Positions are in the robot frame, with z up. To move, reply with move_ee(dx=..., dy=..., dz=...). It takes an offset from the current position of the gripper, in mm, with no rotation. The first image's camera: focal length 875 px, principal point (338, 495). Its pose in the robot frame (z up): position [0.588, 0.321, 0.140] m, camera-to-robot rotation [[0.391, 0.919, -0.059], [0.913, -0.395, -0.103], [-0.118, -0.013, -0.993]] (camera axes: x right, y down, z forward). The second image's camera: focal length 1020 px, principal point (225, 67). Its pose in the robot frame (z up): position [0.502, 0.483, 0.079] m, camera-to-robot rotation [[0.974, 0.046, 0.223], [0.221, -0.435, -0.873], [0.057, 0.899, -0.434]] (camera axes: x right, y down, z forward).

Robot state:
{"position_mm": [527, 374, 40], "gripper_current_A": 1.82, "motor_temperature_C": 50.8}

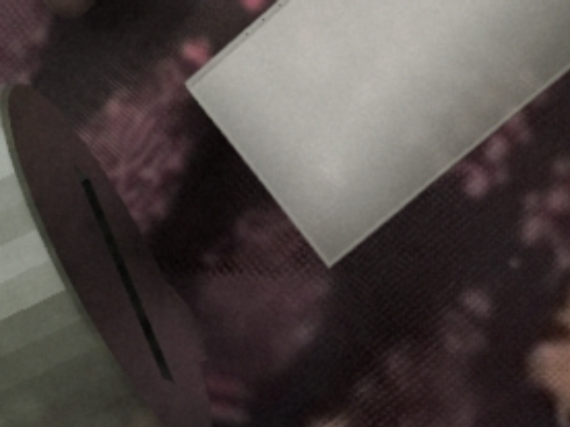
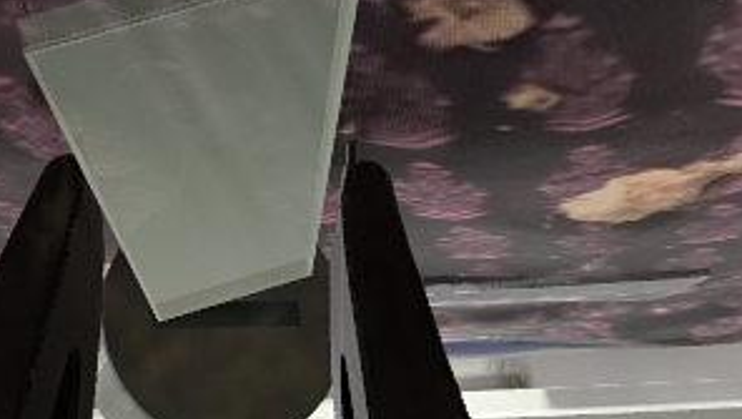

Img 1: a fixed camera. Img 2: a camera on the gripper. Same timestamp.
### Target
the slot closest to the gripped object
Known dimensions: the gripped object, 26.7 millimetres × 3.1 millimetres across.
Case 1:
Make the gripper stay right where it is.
move_ee(dx=0, dy=0, dz=0)
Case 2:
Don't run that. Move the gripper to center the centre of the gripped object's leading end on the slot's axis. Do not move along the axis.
move_ee(dx=3, dy=0, dz=0)
